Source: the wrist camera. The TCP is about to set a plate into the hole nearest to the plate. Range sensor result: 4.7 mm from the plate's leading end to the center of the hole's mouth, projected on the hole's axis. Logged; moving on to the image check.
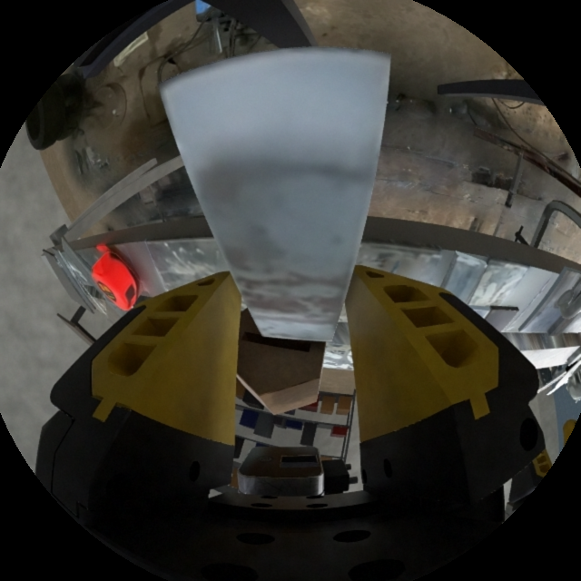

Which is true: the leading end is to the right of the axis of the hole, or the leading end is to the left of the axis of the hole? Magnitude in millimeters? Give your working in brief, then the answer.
Leading end at [297, 335], hole at [275, 341]
Gap along the axis ≈ 4.7 mm
Pushed straight in, it lands at [297, 339]
Its miss has a component of 22.2 px right
Scale that way ≈ 1.67 px/mm
Offset = 22.2 / 1.67 = 13.3 mm
Answer: Right, 13.3 mm
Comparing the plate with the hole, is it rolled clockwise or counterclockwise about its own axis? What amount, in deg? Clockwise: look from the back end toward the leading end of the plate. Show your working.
Across its leading end, its midline runs from [263, 333] to [331, 338]
Matched to the hole, that would run from [263, 329] to [331, 341]
So it's rolled about 6° counterclockwise
Answer: Counterclockwise, 6°
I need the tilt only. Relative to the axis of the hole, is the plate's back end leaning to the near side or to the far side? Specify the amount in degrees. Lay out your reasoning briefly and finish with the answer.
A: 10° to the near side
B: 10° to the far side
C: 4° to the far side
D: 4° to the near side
Leading end at [297, 335]
50 mm back along its center line: [291, 288]
If it were straight, that would be at [290, 271]
The difference has a component of 15.0 px to the near side
At about 1.8 px/mm, that's 15.0 / 1.8 = 8.3 mm
Its back end leans asin(8.3 / 50) = 10° that way, so its leading end points to the far side
Answer: A
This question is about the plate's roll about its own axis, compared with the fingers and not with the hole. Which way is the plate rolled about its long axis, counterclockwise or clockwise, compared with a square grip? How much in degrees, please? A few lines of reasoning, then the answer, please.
Across its leading end, its midline runs from [263, 333] to [331, 338]
Square in the fingers, that would run from [262, 337] to [331, 334]
So it's rolled about 7° clockwise
Answer: Clockwise, 7°
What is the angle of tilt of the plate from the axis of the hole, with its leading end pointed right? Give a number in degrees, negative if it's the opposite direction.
1
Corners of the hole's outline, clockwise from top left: [244, 331], [311, 342], [309, 352], [241, 339]
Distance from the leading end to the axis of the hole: 13.4 mm
